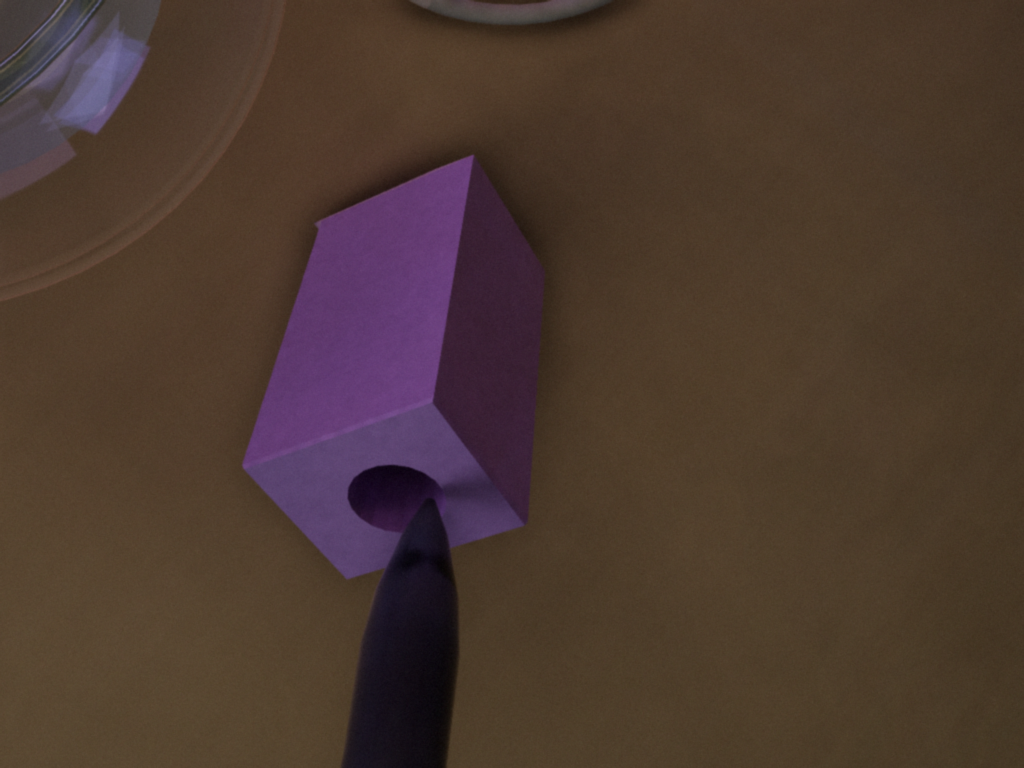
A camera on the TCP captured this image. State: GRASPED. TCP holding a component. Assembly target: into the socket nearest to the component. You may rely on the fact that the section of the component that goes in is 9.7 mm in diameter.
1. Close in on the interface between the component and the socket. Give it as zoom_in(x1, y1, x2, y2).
zoom_in(290, 300, 740, 750)
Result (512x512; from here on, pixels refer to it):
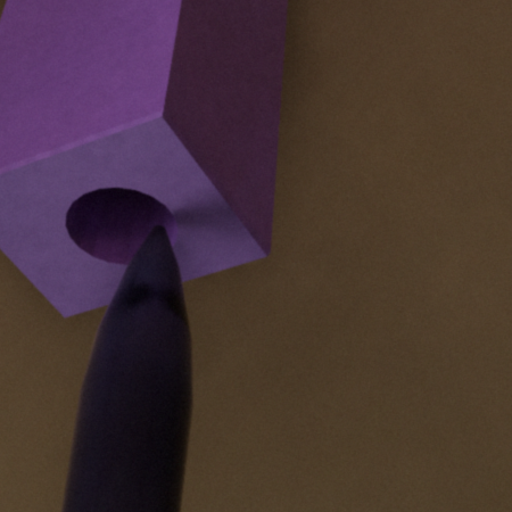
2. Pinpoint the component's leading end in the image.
[159, 230]
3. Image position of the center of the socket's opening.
[121, 227]
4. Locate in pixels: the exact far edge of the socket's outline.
[116, 263]
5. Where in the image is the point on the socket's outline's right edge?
[177, 236]
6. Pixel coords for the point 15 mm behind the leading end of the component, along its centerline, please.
[144, 337]
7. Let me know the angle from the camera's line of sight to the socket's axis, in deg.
48
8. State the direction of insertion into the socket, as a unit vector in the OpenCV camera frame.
[0.06, -0.67, 0.74]
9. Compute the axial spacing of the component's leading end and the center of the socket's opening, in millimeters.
2
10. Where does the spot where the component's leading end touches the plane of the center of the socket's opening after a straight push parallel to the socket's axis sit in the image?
[161, 218]
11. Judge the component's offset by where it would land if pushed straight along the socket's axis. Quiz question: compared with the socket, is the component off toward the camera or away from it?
Toward it
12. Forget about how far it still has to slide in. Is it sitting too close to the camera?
Yes
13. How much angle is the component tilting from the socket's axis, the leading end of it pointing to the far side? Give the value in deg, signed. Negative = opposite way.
8
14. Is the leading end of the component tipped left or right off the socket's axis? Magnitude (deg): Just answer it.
1° left
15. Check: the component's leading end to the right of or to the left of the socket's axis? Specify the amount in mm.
4 mm right
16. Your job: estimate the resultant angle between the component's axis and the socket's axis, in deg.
8
